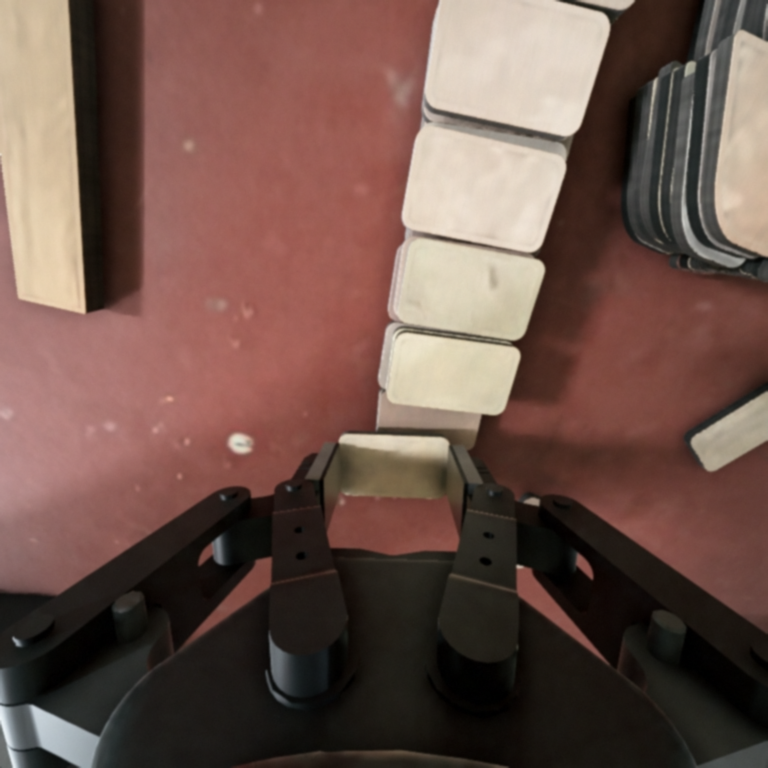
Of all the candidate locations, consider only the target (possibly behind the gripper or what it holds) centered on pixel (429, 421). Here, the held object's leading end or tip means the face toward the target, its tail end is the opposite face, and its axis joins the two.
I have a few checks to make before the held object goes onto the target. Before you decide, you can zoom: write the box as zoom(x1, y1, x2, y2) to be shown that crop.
zoom(200, 240, 520, 560)
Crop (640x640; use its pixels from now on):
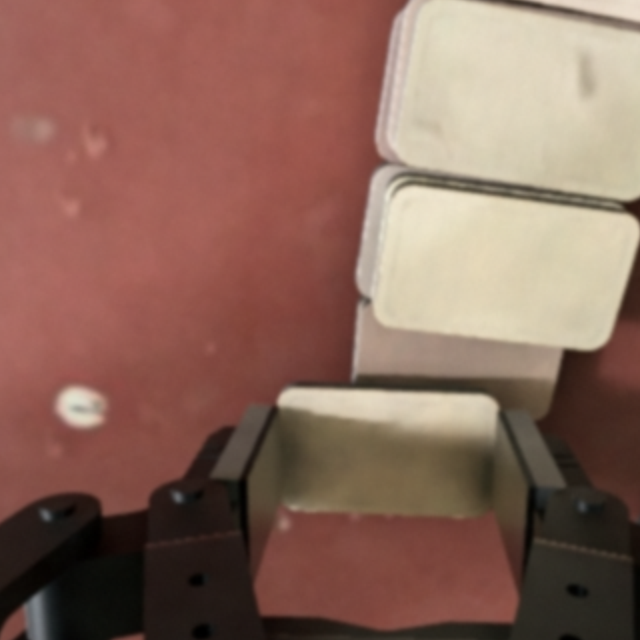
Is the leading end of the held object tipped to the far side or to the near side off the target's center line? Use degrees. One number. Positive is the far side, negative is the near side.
+11.4
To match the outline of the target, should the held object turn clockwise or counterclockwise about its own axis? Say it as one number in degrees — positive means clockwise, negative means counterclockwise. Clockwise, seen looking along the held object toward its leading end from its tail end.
+4.7
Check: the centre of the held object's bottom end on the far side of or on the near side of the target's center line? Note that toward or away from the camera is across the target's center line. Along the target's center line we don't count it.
far side
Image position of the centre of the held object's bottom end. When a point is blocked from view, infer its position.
[386, 444]
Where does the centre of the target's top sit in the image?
[459, 363]
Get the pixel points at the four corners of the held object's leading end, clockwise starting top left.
[281, 380], [497, 388], [489, 507], [280, 499]
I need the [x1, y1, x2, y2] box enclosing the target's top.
[350, 297, 572, 424]
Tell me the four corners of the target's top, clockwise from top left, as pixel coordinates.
[363, 297], [572, 315], [546, 424], [350, 408]
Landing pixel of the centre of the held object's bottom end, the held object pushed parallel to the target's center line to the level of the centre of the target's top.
[383, 414]
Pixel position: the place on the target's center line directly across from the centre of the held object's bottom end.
[467, 390]
